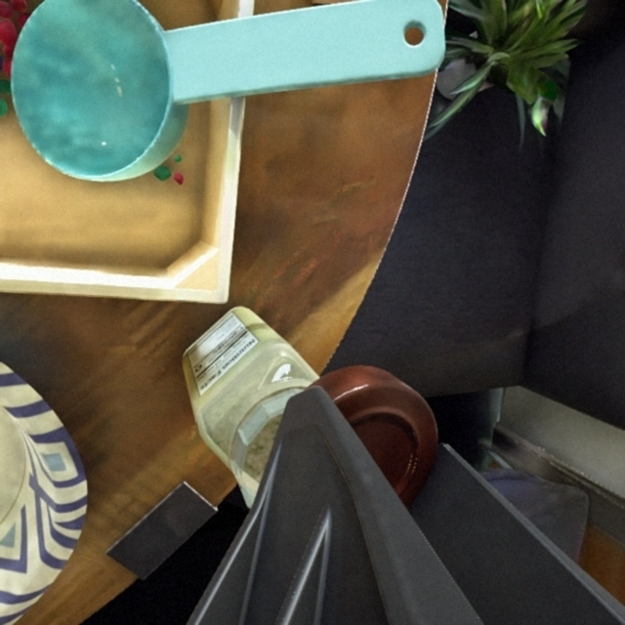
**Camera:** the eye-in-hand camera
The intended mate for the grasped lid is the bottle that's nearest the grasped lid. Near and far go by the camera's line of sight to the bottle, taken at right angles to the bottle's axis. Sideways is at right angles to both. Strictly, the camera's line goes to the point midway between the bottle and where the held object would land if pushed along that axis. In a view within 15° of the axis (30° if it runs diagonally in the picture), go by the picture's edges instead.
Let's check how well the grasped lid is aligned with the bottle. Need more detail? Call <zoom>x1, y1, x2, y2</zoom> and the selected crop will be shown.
<zoom>200, 270, 540, 610</zoom>
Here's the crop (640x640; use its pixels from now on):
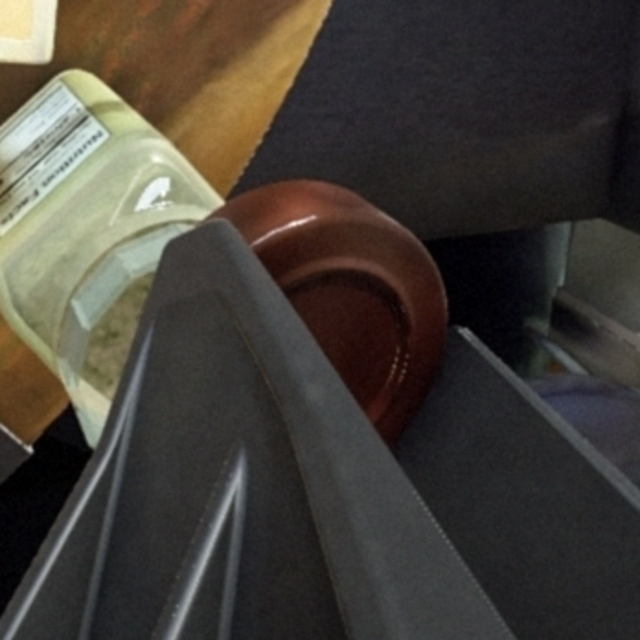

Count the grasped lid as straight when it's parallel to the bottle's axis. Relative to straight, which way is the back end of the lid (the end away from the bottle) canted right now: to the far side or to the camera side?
Far side

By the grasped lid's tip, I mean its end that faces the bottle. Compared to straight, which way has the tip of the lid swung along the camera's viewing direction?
Toward the camera

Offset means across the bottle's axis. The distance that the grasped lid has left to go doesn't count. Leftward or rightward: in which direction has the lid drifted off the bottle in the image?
Rightward

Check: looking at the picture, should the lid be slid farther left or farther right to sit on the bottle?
Farther left

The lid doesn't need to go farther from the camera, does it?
Yes, it does.

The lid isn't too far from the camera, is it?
No, it isn't.

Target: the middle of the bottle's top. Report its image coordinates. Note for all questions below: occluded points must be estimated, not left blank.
[194, 363]

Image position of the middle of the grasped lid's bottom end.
[277, 321]

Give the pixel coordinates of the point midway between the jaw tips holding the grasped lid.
[322, 284]

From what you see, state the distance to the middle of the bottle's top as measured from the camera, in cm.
13.3 cm

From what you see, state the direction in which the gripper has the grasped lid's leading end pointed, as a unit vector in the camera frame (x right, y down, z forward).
[-0.39, -0.24, 0.89]

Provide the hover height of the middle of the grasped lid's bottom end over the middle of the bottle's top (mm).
6.6

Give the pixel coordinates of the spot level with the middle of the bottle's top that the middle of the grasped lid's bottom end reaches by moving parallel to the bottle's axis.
[259, 301]
